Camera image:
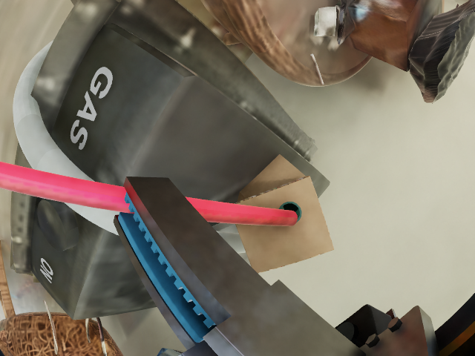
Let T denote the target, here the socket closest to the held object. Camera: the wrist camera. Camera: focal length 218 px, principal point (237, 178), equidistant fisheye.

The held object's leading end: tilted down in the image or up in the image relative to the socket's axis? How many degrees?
down, 11°

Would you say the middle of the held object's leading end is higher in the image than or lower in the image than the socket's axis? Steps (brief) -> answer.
Leading end at (290, 218), socket at (289, 213)
Gap along the axis ≈ 4.1 mm
Pushed straight in, it lands at (290, 217)
Its miss has a component of 4.0 px down in the image
Scale that way ≈ 1.54 px/mm
Offset = 4.0 / 1.54 = 2.6 mm
So: lower

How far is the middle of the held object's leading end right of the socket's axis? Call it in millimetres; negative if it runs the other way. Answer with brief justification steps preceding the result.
Leading end at (290, 218), socket at (289, 213)
Gap along the axis ≈ 4.1 mm
Pushed straight in, it lands at (290, 217)
Its miss has a component of 1.1 px right
Scale that way ≈ 1.55 px/mm
Offset = 1.1 / 1.55 = 0.7 mm
So: 0.7

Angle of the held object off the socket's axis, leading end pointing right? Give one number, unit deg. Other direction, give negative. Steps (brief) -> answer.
Leading end at (290, 218)
50 mm back along its center line: (229, 213)
If it were straight, that would be at (287, 241)
The difference has a component of 62.8 px left
At about 2.32 px/mm, that's 62.8 / 2.32 = 27.1 mm
Its tail end leans asin(27.1 / 50) = 33° that way, so its leading end points right
So: 33

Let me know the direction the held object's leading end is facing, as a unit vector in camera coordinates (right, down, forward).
[0.74, 0.18, 0.65]

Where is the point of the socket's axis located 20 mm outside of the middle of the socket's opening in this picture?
(288, 219)

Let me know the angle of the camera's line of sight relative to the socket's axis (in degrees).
9°

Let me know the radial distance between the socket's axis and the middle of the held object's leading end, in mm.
2.7 mm
